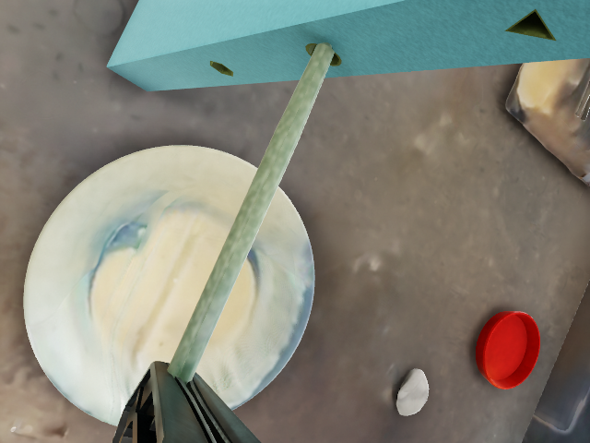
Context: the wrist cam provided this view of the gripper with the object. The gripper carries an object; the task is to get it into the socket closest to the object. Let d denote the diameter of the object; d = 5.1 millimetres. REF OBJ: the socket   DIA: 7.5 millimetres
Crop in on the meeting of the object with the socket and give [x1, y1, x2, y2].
[220, 0, 430, 210]
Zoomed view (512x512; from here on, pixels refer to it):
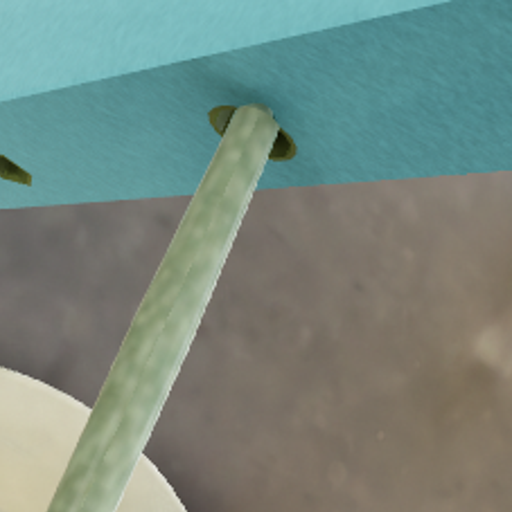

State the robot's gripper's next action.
Shift the object 6.0 mm away from the camera. Then guide it straight in.
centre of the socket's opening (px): (252, 134)
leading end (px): (262, 109)
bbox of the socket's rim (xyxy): [213, 109, 290, 157]
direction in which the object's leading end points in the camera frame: [0.40, -0.91, 0.08]
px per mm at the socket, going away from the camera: 4.6

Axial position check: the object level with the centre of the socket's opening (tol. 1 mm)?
yes
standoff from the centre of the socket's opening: 0.3 mm
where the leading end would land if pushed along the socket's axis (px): (263, 106)
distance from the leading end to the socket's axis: 6.0 mm
